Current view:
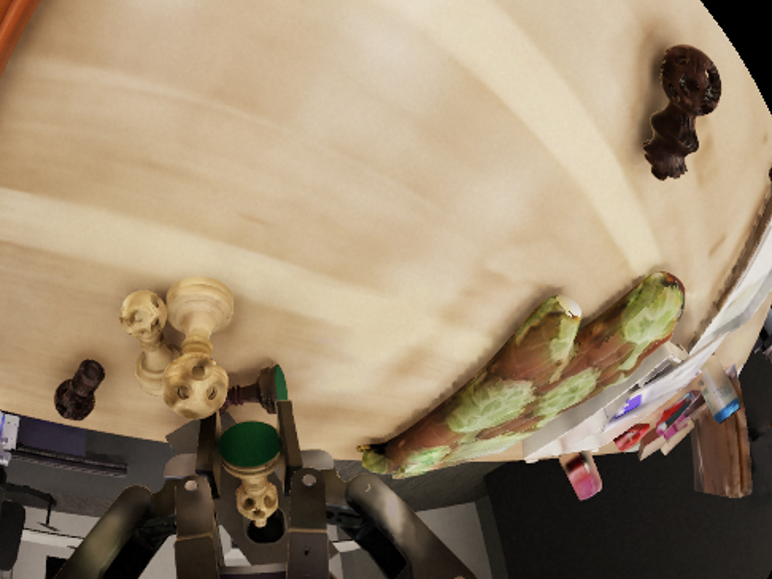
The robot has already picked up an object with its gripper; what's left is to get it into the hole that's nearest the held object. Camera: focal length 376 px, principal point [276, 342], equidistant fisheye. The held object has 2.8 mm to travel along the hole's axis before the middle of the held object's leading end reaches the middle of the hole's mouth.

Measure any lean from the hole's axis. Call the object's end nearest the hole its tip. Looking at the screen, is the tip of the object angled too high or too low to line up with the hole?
Too low
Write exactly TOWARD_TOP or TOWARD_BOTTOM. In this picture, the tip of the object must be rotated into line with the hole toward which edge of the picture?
TOWARD_TOP
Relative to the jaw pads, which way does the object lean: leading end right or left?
Right
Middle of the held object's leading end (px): [260, 523]
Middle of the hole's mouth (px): [265, 524]
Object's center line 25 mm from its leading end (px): [256, 499]
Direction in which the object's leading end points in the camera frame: [0.05, 0.85, 0.52]
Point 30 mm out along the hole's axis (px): [263, 514]
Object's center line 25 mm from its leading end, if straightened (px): [258, 515]
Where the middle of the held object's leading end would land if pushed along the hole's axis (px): [260, 524]
